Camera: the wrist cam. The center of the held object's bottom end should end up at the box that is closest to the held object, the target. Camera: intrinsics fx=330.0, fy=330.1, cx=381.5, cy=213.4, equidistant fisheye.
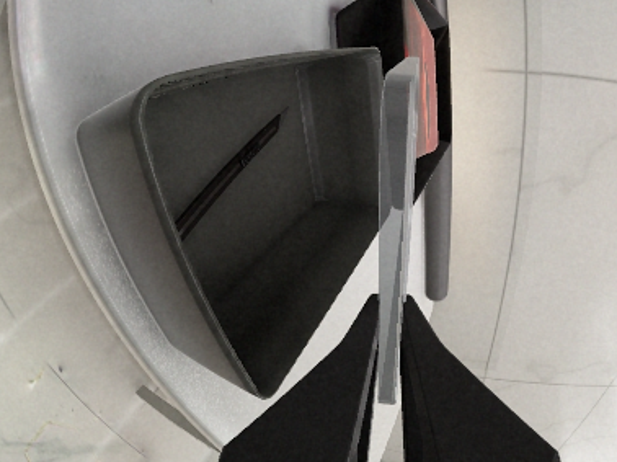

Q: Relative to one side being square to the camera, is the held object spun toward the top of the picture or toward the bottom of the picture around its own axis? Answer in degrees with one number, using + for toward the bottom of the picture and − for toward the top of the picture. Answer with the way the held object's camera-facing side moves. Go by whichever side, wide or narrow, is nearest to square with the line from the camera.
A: 24
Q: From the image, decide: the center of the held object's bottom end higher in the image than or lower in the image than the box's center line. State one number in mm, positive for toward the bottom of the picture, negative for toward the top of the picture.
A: 0.8
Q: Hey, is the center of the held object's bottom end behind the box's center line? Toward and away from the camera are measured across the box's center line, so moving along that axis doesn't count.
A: yes
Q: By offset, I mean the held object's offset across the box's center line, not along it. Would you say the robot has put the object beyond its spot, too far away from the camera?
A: Yes
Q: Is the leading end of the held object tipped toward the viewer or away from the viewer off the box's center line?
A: toward
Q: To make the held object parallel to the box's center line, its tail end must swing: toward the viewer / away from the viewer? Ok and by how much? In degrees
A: 13° toward
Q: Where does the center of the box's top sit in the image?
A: (331, 180)
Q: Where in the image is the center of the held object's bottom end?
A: (398, 186)
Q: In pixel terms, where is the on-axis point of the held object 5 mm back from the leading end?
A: (407, 186)
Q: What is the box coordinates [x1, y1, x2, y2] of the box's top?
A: [128, 46, 392, 410]
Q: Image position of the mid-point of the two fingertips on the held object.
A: (390, 307)
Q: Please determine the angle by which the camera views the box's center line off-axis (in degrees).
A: 63
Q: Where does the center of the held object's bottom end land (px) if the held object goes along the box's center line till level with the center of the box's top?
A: (350, 183)
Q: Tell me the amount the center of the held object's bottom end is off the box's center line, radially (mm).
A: 25.9
